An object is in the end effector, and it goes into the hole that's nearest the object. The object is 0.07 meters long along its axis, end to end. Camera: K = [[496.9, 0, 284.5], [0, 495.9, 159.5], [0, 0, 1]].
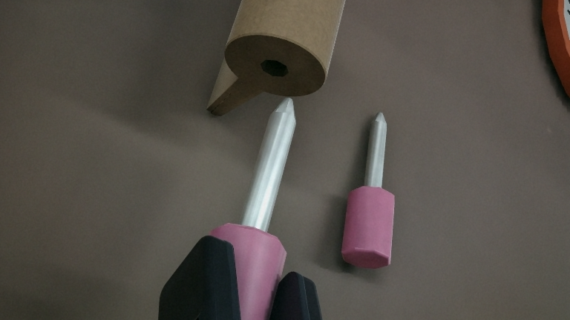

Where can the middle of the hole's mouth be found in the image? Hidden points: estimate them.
[274, 68]
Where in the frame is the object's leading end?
[288, 99]
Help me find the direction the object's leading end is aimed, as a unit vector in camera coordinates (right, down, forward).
[0.23, -0.86, 0.46]
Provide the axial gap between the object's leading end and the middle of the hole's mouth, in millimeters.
8
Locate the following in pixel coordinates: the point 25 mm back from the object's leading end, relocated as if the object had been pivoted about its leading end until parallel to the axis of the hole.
[266, 179]
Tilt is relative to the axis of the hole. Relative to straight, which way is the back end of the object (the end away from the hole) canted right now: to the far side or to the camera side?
Camera side
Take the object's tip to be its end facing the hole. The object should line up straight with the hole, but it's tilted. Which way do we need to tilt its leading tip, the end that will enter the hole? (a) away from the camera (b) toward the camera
b
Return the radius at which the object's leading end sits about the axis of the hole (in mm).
6
